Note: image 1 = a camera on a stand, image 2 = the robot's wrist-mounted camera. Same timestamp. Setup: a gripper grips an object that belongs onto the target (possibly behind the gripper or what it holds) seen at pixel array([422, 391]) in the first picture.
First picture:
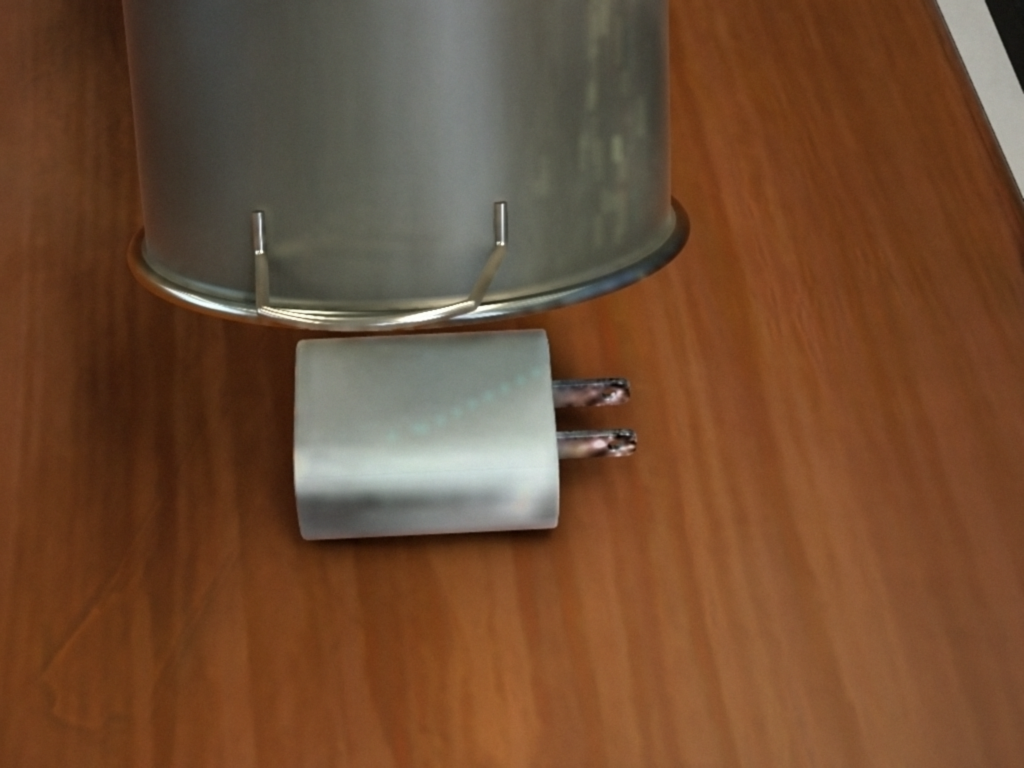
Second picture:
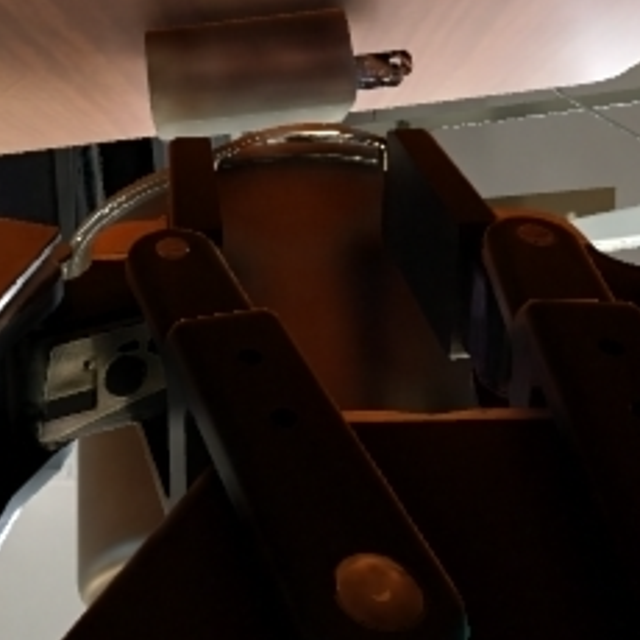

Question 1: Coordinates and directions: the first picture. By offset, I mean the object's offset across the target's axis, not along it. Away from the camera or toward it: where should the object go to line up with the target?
Toward it
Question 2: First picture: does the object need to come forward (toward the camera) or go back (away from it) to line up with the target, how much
forward, 5 mm
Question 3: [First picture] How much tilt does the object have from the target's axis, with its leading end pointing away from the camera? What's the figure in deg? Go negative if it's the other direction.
-27.7
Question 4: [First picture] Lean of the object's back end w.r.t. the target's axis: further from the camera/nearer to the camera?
Further
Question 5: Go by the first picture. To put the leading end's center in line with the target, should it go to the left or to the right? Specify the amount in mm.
0 mm
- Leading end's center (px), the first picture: [411, 239]
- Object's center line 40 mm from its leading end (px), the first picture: [397, 7]
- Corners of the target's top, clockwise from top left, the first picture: [293, 337], [547, 326], [558, 448], [290, 460]
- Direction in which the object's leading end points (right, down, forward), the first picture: [0.04, 0.94, 0.35]
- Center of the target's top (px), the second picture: [251, 124]
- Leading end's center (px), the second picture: [269, 266]
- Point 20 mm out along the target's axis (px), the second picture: [262, 206]
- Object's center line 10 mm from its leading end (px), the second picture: [275, 306]
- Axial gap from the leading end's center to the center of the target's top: 34 mm
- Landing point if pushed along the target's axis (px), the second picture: [250, 121]
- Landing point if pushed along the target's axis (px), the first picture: [419, 372]
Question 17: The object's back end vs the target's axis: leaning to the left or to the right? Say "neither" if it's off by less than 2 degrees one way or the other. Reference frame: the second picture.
neither
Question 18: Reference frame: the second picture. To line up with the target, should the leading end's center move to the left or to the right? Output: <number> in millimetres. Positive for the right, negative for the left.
0
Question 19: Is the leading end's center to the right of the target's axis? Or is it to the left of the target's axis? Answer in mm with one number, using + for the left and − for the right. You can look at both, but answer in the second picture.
0
